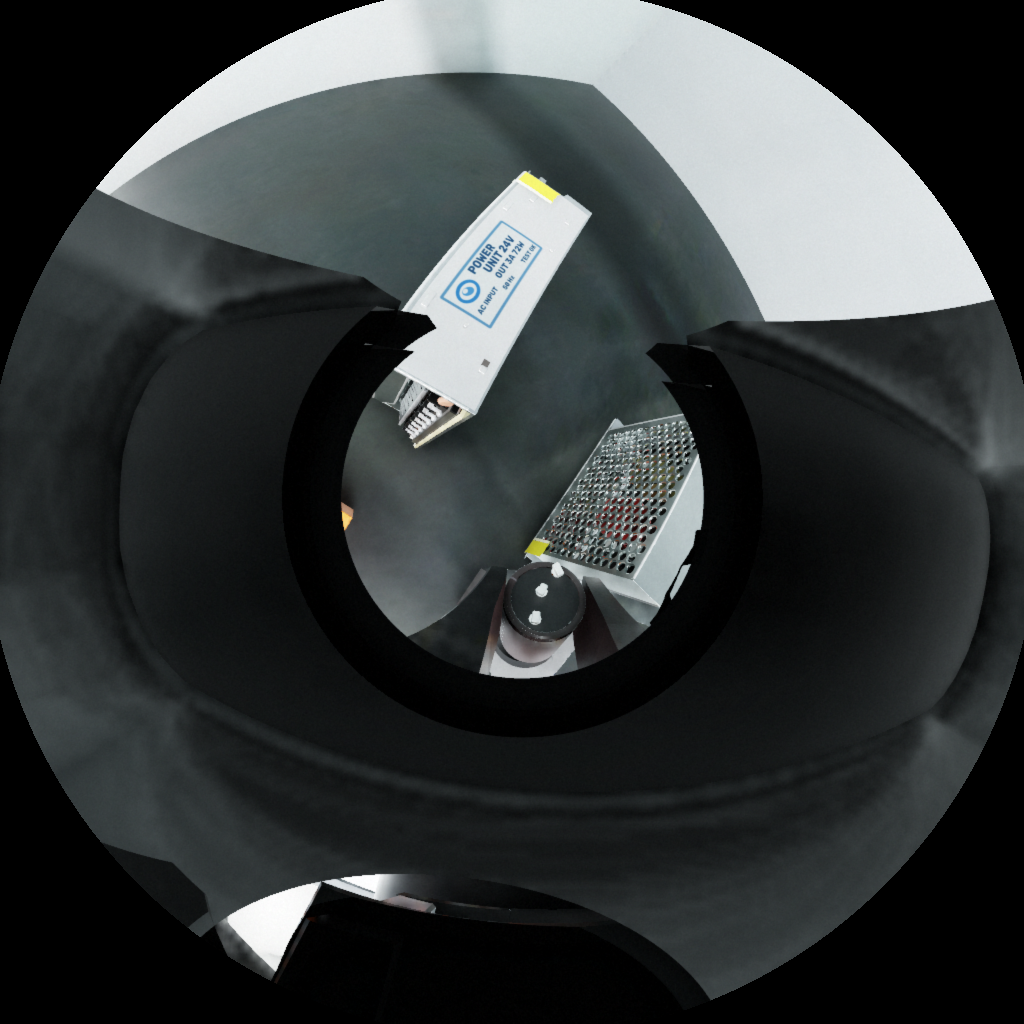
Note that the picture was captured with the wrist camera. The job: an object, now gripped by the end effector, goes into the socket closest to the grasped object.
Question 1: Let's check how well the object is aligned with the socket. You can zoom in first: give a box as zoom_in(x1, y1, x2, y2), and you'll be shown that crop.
zoom_in(440, 570, 620, 750)
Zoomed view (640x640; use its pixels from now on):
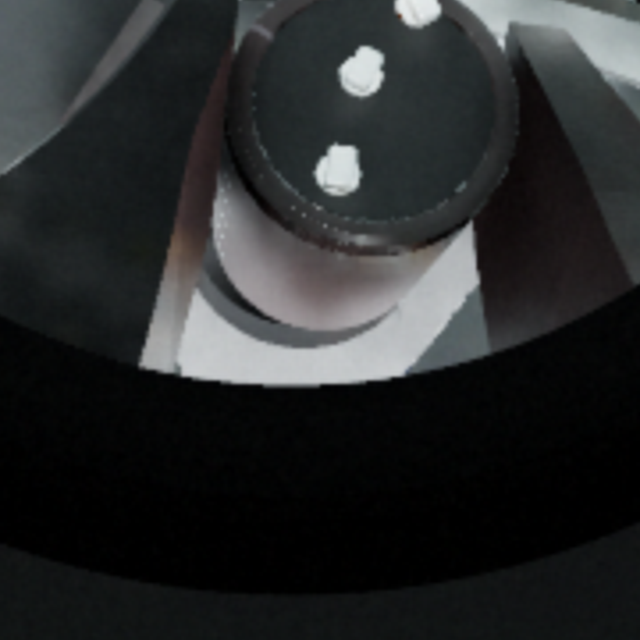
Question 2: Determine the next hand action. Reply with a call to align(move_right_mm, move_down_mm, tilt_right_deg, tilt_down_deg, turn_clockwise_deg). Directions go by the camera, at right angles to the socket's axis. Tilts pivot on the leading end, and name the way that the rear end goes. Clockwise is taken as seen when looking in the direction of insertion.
align(-2.4, 2.5, -5, 25, 0)
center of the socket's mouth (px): [304, 232]
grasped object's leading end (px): [322, 225]
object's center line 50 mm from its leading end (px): [375, 101]
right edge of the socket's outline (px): [427, 231]
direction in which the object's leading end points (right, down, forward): [-0.05, 0.54, 0.84]
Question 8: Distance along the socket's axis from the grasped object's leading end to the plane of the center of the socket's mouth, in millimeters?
Can't tell exactly when looking along the axis: about 0 to 13 mm. A side view would help.
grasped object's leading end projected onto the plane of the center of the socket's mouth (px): [321, 214]
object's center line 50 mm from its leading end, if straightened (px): [328, 331]
